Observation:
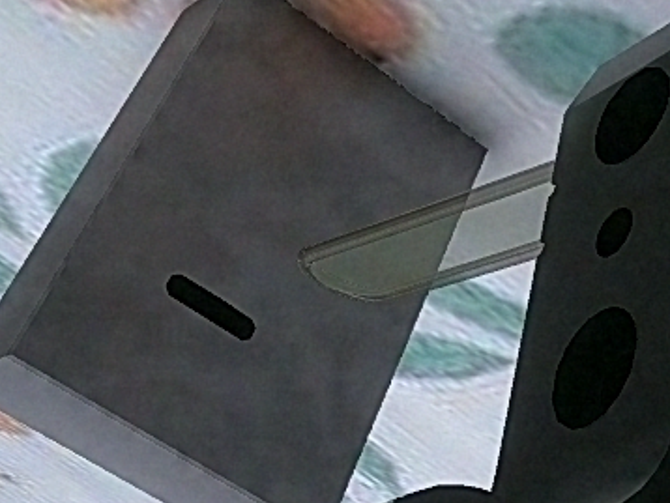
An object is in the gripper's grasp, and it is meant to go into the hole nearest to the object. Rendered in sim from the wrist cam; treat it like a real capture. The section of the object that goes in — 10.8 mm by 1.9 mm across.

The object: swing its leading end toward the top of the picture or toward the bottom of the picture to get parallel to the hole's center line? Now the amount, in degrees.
1 deg down
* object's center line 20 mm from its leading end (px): [436, 243]
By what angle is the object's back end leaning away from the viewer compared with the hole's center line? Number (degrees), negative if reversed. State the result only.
0
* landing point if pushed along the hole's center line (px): [205, 329]
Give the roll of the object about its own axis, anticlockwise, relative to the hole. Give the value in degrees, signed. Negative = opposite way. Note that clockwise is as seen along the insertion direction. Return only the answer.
6
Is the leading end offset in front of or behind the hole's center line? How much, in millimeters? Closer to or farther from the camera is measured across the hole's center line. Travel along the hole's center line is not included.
2 mm in front
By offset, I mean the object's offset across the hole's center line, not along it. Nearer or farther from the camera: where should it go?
farther
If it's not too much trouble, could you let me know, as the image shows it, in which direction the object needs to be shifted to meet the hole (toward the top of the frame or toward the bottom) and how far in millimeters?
Toward the top of the frame, 2 mm
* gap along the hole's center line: 26 mm
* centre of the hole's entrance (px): [211, 307]
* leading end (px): [325, 283]
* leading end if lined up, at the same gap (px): [331, 258]
